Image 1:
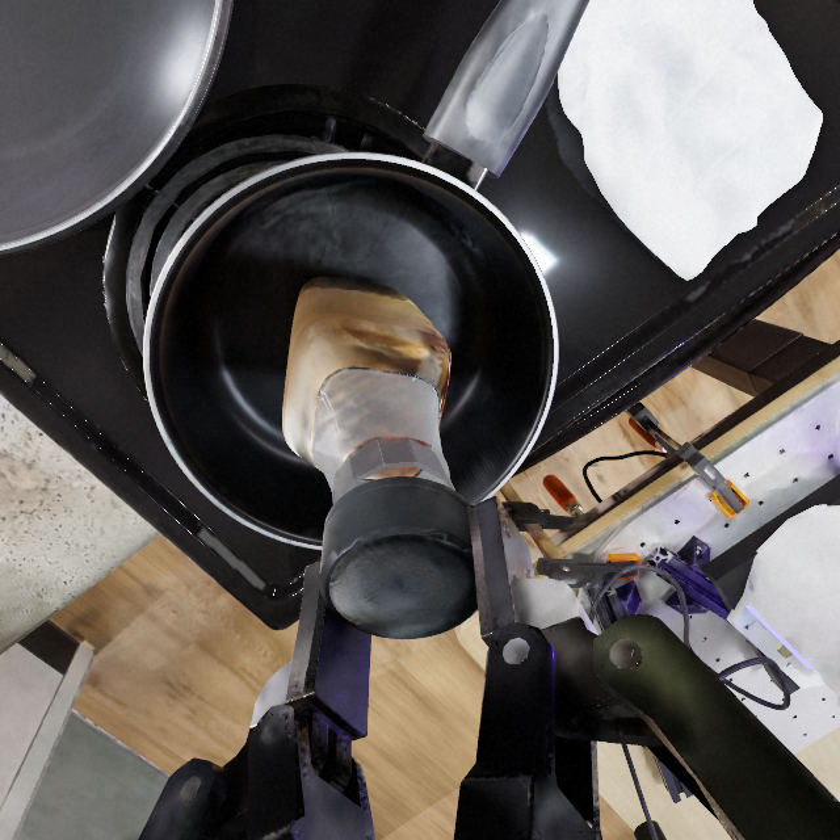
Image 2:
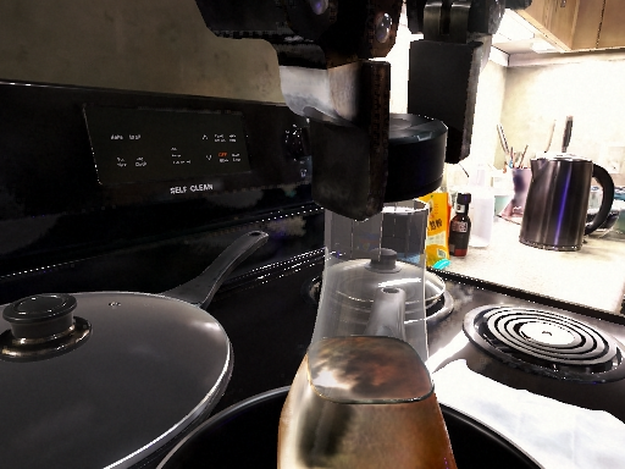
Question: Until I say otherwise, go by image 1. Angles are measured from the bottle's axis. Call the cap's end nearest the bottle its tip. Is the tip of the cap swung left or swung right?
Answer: It's swung right.
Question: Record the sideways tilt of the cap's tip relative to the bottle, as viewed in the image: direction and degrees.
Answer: Right, 9°
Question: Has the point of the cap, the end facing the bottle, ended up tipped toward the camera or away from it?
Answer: Toward the camera
